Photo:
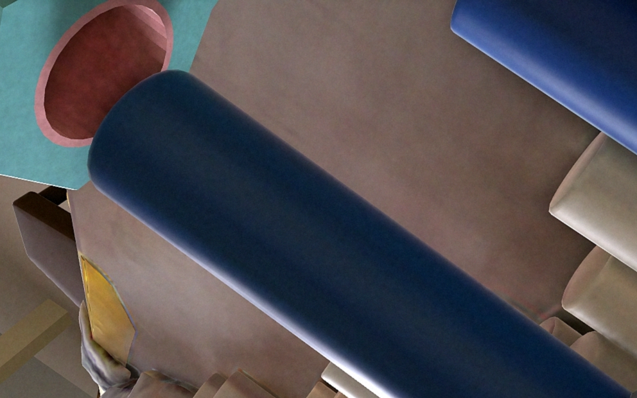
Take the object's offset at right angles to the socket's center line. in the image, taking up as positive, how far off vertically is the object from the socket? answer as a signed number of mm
-3.8 mm
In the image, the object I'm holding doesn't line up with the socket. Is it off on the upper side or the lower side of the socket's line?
lower
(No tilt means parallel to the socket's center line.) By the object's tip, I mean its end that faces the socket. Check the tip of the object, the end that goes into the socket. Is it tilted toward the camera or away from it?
Away from it
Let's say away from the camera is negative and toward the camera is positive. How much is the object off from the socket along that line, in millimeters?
-1.6 mm
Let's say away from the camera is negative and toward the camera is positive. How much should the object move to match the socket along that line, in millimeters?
+1.6 mm
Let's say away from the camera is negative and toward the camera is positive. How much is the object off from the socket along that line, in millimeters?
-1.6 mm
